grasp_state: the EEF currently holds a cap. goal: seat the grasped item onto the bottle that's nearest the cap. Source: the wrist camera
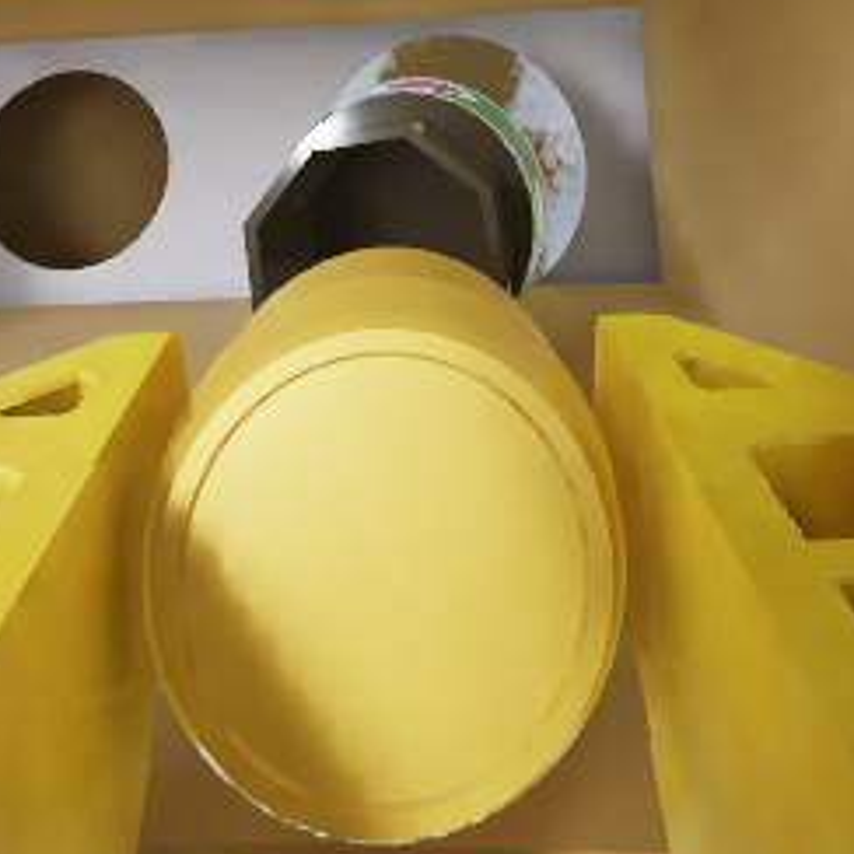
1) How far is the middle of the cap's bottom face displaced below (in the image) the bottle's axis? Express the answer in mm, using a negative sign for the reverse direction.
15

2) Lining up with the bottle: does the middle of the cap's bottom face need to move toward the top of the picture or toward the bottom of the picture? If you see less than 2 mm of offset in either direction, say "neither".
Up

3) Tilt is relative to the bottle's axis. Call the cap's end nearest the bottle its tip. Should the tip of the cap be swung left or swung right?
It should be swung right.

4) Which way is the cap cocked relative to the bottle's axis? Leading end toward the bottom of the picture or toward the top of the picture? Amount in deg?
Down, 2°

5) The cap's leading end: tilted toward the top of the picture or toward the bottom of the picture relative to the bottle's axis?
Down

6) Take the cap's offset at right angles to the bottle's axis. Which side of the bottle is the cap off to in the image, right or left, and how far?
Right, 3 mm

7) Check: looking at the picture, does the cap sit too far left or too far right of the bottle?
Too far right

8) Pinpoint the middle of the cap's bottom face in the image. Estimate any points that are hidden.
[390, 432]

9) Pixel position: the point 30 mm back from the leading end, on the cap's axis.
[385, 550]

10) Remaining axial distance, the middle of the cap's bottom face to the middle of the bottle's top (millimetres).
Hard to tell when looking along the axis: roughly 4 to 17 mm. A side view would help.

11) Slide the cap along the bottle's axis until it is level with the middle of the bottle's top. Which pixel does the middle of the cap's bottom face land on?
[397, 414]
